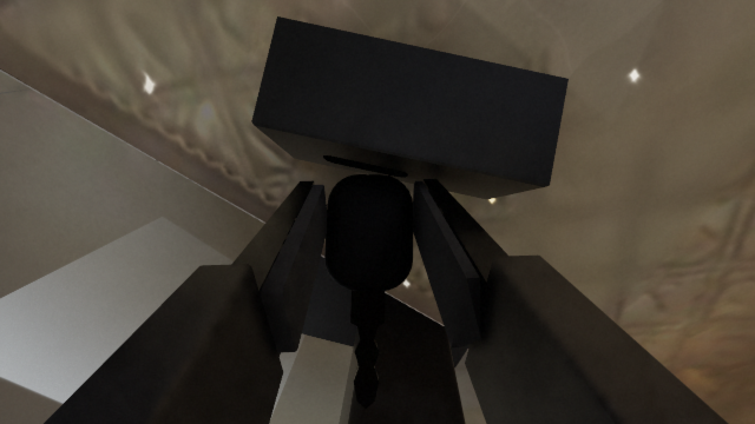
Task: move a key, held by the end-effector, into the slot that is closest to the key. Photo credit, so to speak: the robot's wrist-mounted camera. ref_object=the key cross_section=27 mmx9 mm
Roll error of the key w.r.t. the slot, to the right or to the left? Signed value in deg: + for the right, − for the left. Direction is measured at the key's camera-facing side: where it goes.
-1
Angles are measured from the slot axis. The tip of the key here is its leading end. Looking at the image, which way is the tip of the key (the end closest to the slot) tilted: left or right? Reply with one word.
left
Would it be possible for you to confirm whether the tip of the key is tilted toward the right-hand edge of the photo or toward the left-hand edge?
It is tilted toward the left-hand edge.
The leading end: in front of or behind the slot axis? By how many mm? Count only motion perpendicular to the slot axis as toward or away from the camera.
in front, 0.3 mm
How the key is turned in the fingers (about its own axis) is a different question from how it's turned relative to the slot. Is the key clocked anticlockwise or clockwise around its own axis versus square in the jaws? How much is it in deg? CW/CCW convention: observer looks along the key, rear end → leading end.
anticlockwise, 1°
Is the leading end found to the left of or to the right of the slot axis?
right
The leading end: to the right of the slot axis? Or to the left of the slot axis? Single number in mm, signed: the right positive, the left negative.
2.3
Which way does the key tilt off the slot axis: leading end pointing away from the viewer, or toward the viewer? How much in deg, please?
away, 6°
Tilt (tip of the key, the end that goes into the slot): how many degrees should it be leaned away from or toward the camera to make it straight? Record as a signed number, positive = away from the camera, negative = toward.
-6°
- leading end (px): [371, 175]
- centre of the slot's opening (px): [365, 166]
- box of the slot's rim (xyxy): [322, 155, 407, 177]
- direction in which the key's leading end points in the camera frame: [0.02, -0.99, 0.14]
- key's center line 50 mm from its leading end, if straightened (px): [337, 330]
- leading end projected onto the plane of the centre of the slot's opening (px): [372, 168]
